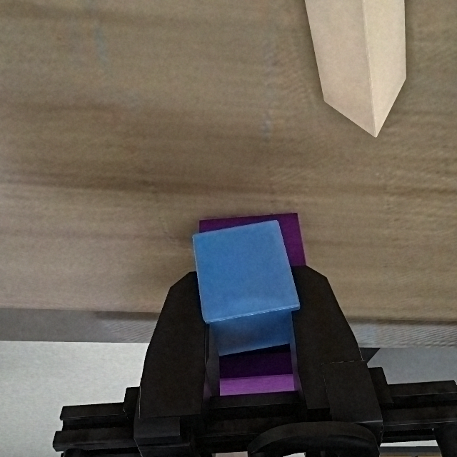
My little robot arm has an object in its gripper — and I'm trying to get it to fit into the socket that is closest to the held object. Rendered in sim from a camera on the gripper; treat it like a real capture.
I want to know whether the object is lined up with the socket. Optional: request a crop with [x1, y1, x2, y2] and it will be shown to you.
[170, 200, 370, 400]
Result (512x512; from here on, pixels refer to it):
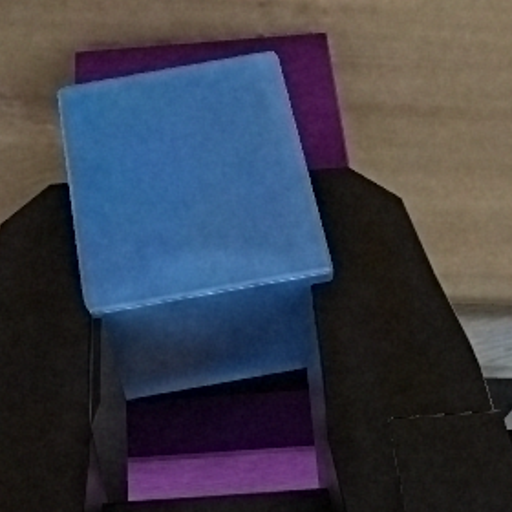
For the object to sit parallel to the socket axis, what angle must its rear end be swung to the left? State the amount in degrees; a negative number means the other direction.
-1
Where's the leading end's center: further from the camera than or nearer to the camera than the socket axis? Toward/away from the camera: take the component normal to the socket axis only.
Nearer
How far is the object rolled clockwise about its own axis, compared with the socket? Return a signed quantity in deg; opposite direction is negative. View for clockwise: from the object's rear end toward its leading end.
-6
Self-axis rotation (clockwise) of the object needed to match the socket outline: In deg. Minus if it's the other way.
+6
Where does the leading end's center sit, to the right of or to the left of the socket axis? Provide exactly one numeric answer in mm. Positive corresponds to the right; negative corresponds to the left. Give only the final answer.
-3
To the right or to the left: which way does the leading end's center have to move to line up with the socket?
Right
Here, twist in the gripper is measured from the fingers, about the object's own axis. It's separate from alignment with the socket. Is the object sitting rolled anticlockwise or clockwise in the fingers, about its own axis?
Anticlockwise
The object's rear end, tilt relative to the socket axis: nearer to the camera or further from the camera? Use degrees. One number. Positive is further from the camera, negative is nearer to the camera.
-4
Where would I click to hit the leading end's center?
(200, 277)
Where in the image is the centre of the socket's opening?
(221, 292)
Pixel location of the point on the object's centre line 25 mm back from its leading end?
(188, 187)
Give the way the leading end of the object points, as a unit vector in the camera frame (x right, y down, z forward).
[0.09, 0.56, 0.82]
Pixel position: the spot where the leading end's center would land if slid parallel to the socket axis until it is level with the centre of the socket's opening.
(203, 316)
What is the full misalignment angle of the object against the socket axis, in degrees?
4°
